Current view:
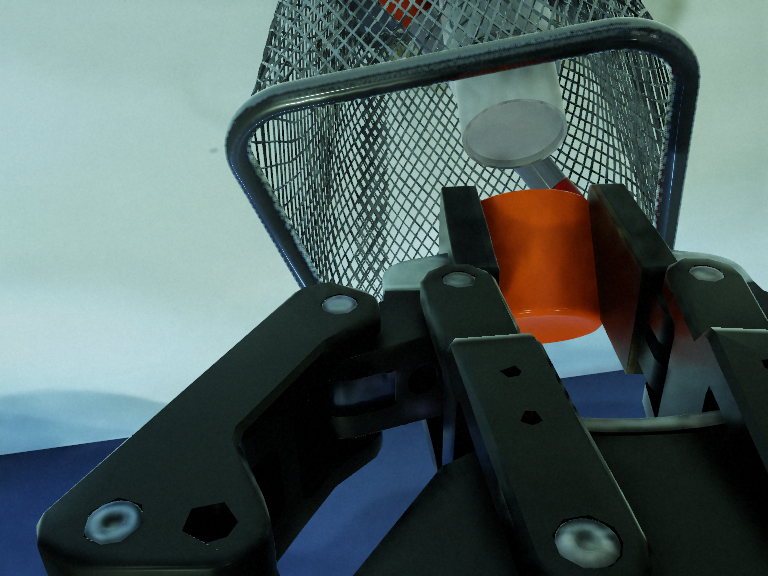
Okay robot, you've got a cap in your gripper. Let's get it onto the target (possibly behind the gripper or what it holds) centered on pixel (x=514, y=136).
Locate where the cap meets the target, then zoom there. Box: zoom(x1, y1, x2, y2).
zoom(300, 0, 700, 400)
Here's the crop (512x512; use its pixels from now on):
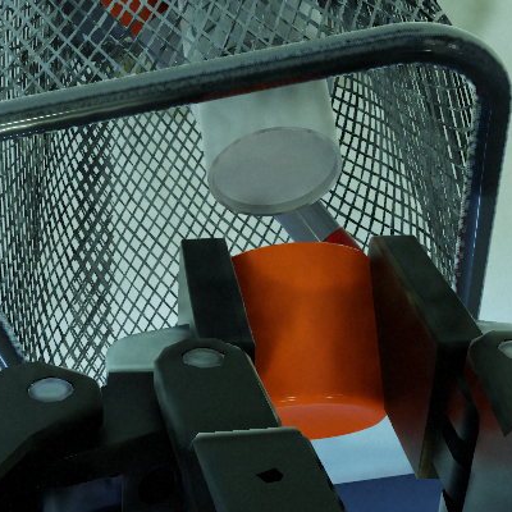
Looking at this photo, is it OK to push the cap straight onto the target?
No. Tilt the cap's tail end 4° right and 13° closer to the camera, pivoting on its leading end. Then guide it straight on.
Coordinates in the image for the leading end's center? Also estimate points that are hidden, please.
(288, 275)
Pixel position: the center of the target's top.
(274, 174)
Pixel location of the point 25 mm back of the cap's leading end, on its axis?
(301, 422)
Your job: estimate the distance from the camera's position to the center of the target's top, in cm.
19.0 cm
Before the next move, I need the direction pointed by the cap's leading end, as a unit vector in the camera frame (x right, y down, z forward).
[-0.03, -0.95, 0.30]
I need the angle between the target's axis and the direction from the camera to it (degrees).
50°
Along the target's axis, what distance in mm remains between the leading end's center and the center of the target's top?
22 mm
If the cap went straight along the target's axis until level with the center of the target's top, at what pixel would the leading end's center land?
(271, 173)
